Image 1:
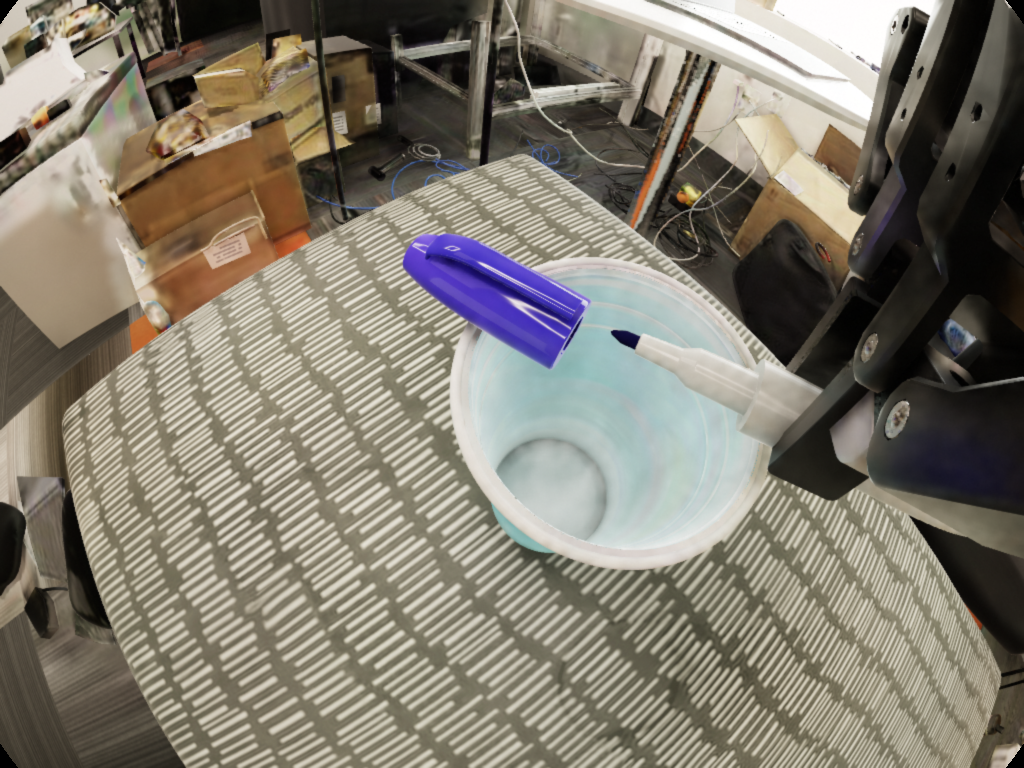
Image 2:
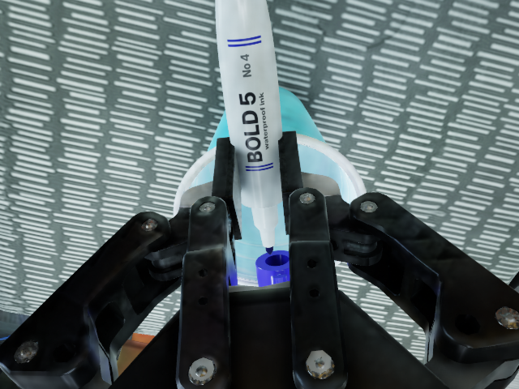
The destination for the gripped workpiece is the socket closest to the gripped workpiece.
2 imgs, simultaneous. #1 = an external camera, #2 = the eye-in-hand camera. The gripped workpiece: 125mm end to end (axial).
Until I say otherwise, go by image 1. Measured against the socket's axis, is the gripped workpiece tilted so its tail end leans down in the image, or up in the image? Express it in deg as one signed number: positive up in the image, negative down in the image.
7

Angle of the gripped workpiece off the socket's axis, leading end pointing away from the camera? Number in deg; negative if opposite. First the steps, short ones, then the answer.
If it were straight, the gripped workpiece would be seen about 90° from end-on
It's seen about 82° from end-on
Its tail end leans 90 - 82 = 8° toward the camera, so its leading end points away from the camera
Answer: 8

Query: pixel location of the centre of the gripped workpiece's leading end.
(610, 331)

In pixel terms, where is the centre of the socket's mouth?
(571, 334)

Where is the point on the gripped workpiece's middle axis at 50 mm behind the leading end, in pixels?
(789, 412)

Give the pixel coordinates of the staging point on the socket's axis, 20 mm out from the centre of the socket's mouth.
(639, 373)

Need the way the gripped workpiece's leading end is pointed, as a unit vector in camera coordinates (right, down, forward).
[-0.87, -0.40, 0.29]

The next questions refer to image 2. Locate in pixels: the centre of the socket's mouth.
(277, 260)

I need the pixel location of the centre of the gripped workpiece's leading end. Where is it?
(270, 254)

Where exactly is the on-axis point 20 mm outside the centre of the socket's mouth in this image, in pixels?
(274, 228)

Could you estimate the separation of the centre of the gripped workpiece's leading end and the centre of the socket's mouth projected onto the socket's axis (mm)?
8.3 mm

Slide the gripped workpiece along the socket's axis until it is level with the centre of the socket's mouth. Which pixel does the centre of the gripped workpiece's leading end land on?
(271, 267)

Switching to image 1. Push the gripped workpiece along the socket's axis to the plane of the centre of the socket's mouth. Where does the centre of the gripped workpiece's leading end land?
(581, 315)
